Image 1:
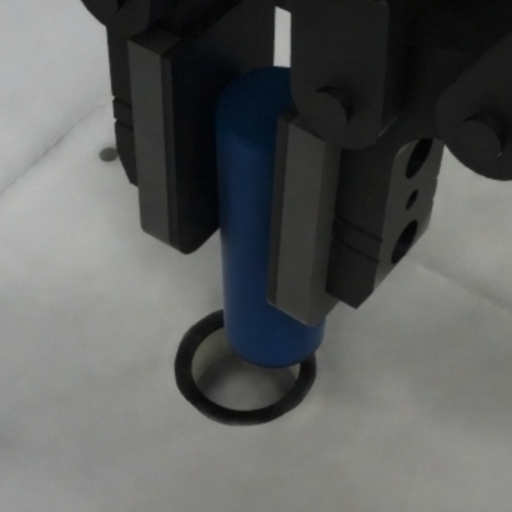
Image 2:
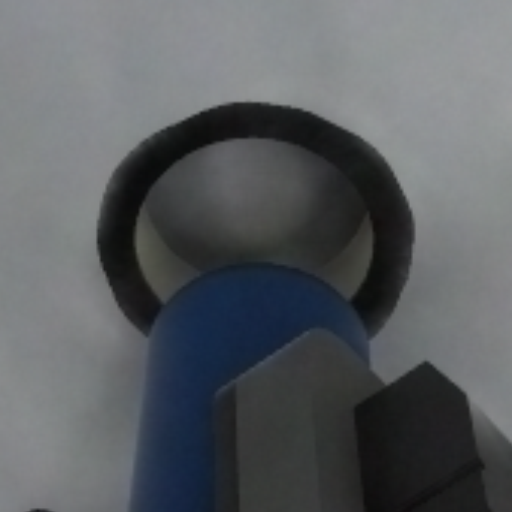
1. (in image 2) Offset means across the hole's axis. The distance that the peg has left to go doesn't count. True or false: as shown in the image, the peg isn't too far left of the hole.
True

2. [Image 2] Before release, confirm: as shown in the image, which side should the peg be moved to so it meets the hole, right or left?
Left

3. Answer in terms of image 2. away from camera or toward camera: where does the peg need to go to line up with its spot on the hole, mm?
toward camera, 5 mm

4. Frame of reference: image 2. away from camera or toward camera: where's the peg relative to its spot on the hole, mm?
away from camera, 5 mm
